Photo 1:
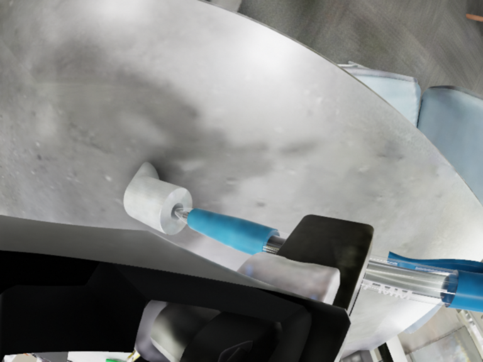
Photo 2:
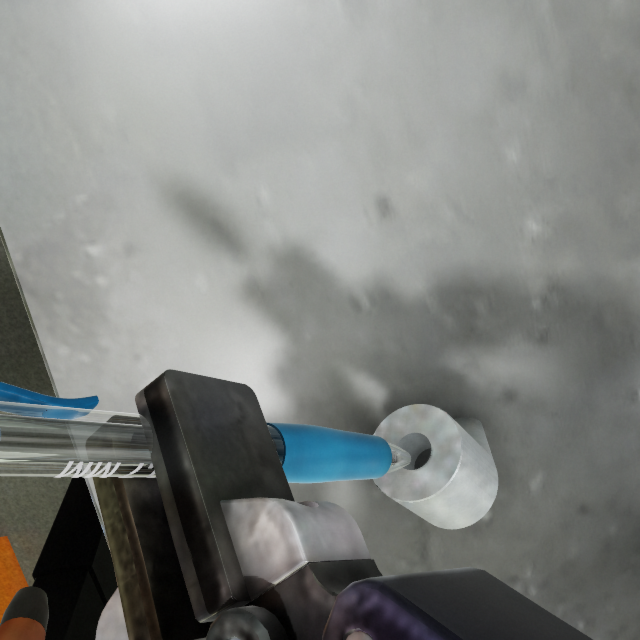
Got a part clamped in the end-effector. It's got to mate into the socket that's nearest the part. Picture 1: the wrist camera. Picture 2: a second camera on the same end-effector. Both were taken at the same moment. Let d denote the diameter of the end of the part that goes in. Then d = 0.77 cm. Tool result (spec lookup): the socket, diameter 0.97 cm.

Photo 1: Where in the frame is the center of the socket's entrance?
[177, 211]
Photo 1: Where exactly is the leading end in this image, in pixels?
[177, 211]
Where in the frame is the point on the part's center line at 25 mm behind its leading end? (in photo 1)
[211, 224]
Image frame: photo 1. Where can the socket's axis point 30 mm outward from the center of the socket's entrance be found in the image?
[228, 231]
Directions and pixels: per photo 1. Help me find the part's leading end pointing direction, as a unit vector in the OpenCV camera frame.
[-0.76, -0.12, 0.64]
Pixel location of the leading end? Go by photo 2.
[405, 458]
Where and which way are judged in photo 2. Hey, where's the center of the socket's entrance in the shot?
[413, 451]
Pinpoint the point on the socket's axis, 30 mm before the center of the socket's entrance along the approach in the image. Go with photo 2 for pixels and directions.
[360, 409]
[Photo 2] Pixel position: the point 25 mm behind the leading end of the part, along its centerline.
[348, 455]
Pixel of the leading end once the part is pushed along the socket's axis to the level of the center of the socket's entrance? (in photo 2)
[408, 461]
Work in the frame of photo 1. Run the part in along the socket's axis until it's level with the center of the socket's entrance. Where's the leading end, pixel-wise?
[174, 210]
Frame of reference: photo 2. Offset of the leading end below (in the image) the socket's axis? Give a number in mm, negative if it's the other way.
+2
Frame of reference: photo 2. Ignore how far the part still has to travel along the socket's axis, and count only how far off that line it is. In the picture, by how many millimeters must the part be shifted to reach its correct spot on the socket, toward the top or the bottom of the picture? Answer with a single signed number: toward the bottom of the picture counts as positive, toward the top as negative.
-2 mm
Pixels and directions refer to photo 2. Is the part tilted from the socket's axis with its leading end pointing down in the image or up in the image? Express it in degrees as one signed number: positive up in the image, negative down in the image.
+15
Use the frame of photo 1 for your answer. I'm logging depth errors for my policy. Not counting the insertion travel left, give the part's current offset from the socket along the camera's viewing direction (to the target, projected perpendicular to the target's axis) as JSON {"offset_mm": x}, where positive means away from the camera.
{"offset_mm": -3}
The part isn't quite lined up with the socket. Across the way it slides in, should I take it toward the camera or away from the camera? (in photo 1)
away
